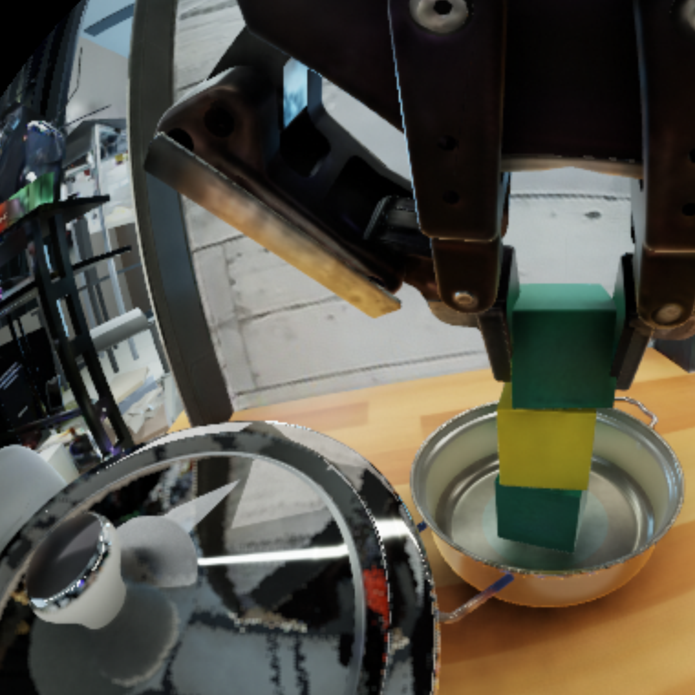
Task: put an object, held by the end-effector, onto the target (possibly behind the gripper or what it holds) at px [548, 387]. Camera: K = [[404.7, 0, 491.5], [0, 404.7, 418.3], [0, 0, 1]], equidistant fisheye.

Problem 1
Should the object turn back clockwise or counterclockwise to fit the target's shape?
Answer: clockwise

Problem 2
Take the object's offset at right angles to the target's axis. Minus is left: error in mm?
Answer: 3.3 mm

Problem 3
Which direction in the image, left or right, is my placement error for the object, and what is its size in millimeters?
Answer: Right, 3.3 mm

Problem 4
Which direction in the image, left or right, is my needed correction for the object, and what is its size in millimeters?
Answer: Left, 3.3 mm

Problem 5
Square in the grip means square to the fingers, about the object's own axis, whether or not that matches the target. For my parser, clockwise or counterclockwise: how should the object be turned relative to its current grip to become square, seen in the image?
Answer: clockwise
